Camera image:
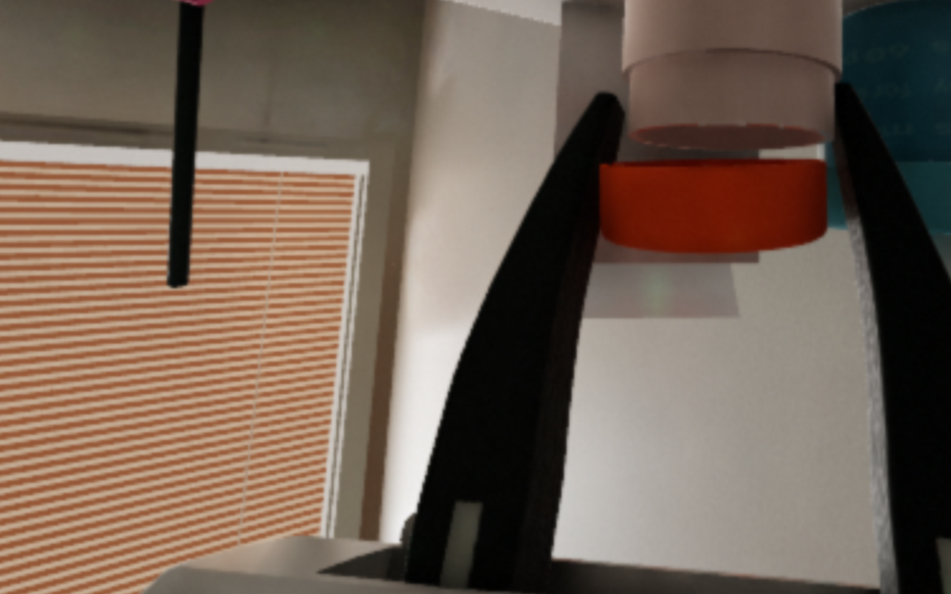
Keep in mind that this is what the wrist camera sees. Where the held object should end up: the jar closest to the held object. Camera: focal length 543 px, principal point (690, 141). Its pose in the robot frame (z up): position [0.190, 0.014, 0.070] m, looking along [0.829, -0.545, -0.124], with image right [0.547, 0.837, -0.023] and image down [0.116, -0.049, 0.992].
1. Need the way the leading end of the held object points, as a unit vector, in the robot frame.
[-0.12, 0.03, -0.99]
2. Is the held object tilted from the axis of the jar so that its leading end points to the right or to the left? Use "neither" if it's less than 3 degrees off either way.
neither
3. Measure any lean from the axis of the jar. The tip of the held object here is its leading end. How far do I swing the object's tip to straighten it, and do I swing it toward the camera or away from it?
7.0°, away from the camera
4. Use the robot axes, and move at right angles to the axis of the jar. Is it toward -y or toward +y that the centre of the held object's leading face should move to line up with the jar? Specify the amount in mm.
+y, 3.6 mm
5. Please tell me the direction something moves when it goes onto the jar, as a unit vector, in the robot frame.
[0.00, 0.00, -1.00]
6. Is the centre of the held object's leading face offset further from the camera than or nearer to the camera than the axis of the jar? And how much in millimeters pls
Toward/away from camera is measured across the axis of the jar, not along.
Hard to tell from this view: probably between 10.0 mm nearer and 10.0 mm further. A closer look or another angle would help.
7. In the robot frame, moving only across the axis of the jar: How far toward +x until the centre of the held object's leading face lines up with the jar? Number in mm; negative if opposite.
2.5
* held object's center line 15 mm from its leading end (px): (713, 222)
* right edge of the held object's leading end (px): (824, 159)
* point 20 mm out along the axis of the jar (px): (728, 220)
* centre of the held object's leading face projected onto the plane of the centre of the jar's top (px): (712, 138)
